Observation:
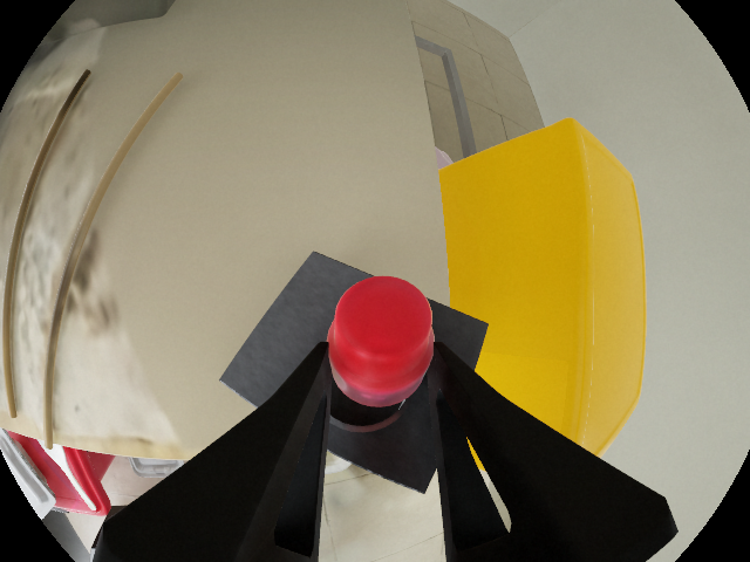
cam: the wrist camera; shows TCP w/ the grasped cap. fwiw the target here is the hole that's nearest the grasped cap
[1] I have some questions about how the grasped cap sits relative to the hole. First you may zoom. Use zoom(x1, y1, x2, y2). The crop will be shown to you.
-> zoom(240, 280, 470, 510)
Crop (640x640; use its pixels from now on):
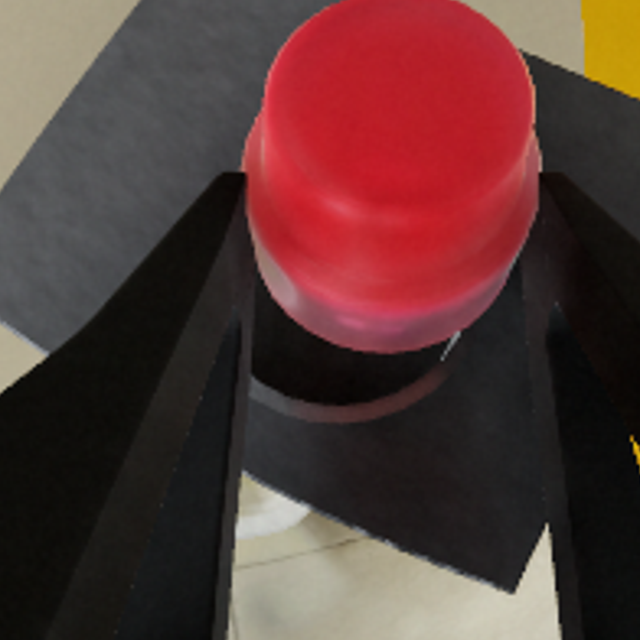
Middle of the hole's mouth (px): (340, 269)
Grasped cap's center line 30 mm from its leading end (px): (399, 85)
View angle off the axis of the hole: 15°
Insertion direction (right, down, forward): [-0.03, 0.57, 0.82]
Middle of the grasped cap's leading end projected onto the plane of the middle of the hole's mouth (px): (385, 233)
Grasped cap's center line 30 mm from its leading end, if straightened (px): (399, 123)

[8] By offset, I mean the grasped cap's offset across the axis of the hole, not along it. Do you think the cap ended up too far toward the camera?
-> No

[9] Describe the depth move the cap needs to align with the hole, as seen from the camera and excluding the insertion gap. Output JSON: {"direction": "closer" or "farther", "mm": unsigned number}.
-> {"direction": "closer", "mm": 5}

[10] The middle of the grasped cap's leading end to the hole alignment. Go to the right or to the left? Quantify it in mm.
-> Left, 6 mm

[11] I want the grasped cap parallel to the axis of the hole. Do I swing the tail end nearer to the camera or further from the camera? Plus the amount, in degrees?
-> Nearer, 8°

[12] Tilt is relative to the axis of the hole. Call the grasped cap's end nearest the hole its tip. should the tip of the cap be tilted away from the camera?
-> yes
